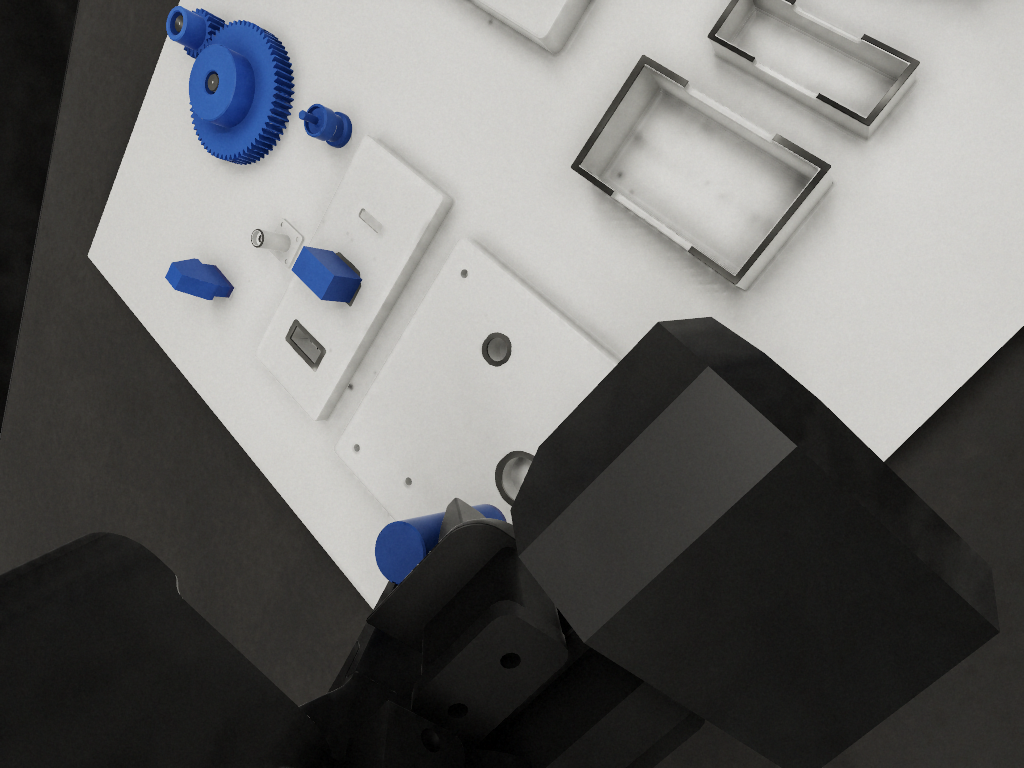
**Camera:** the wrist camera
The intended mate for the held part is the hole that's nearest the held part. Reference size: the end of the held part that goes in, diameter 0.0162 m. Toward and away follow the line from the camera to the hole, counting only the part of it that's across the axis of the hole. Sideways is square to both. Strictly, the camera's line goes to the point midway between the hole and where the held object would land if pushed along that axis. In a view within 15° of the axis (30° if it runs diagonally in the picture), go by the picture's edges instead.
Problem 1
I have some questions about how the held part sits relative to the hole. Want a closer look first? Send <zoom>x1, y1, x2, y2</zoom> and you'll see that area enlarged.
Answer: <zoom>370, 410, 600, 640</zoom>
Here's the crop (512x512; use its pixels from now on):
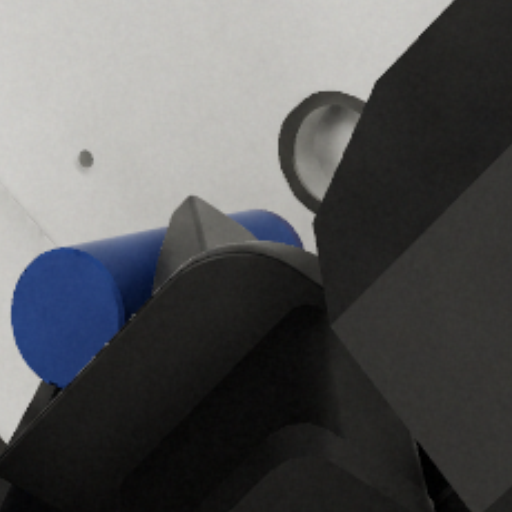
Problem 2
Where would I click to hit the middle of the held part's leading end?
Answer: (259, 263)
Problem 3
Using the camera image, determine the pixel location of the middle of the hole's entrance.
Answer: (336, 156)
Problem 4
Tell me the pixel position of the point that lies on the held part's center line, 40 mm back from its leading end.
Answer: (109, 306)
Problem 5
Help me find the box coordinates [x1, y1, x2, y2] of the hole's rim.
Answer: [292, 105, 383, 207]
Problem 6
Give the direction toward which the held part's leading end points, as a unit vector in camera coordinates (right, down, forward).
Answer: [0.43, 0.08, 0.90]
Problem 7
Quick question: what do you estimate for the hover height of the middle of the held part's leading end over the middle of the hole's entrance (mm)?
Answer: 26 mm
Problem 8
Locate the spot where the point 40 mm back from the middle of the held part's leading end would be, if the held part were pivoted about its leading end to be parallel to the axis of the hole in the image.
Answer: (92, 346)
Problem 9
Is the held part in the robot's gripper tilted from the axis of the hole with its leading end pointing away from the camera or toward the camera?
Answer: away
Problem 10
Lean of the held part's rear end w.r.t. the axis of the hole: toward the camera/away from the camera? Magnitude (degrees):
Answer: toward, 6.5°
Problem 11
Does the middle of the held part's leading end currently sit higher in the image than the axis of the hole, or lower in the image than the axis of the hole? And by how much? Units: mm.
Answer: lower, 10 mm
